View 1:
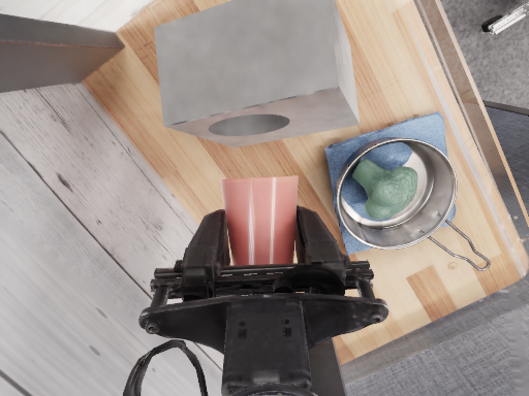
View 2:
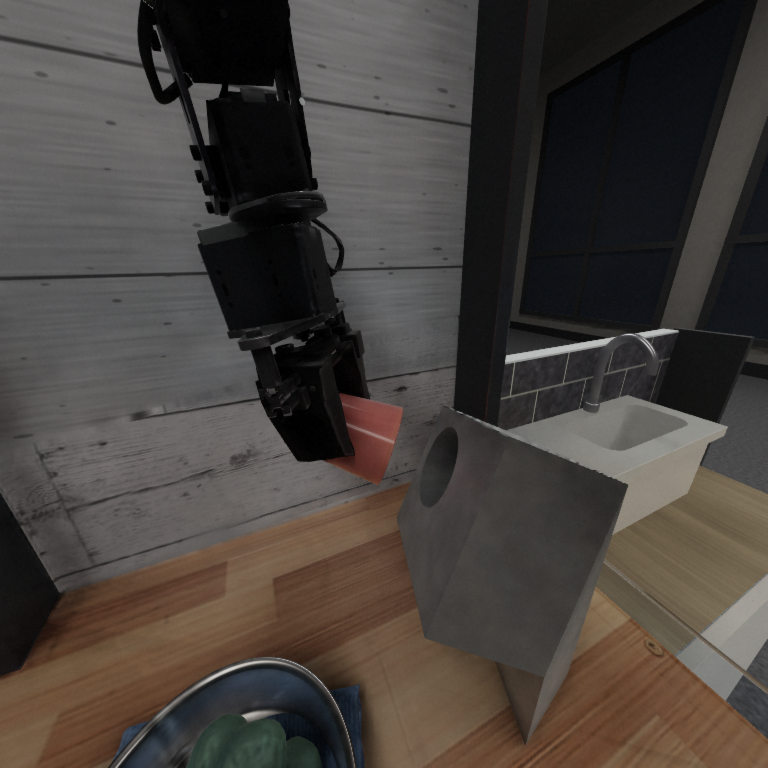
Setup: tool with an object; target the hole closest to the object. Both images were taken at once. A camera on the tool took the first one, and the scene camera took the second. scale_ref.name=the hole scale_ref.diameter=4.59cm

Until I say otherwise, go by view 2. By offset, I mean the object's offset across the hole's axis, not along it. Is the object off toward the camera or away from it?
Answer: toward
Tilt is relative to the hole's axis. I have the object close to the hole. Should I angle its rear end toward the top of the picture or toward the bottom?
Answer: Top
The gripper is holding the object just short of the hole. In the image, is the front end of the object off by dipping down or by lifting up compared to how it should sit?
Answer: up
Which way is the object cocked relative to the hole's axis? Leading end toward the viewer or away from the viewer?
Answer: Toward
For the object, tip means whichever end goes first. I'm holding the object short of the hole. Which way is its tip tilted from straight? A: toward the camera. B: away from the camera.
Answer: A
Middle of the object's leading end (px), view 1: [259, 177]
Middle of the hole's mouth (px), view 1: [249, 126]
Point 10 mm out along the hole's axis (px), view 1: [251, 143]
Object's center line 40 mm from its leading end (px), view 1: [262, 249]
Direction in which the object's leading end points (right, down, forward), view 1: [-0.05, -1.00, -0.05]
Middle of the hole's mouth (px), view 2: [437, 465]
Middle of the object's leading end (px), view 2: [390, 445]
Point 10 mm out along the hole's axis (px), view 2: [421, 459]
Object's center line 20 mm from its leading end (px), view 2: [355, 433]
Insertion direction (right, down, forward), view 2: [0.92, 0.37, 0.09]
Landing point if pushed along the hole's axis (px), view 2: [440, 464]
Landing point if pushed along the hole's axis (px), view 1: [253, 124]
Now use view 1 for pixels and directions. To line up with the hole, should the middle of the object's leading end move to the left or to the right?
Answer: Left
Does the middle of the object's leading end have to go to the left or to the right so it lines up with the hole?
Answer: Left
